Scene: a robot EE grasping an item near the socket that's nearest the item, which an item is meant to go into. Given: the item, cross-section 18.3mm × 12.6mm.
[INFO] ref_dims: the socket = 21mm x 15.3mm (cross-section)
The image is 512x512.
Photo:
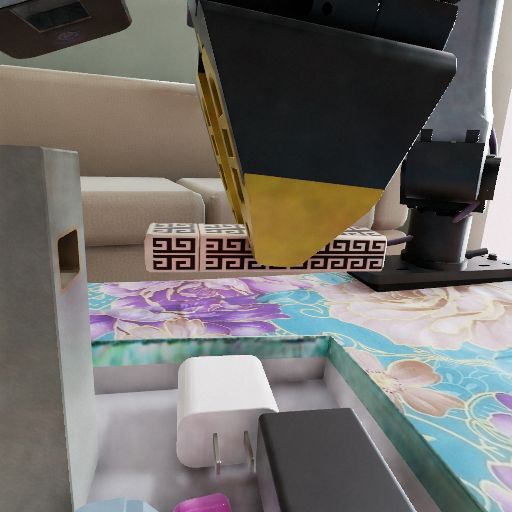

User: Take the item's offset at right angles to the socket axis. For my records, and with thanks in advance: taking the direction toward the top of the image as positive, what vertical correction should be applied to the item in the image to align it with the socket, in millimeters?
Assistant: -3.6 mm
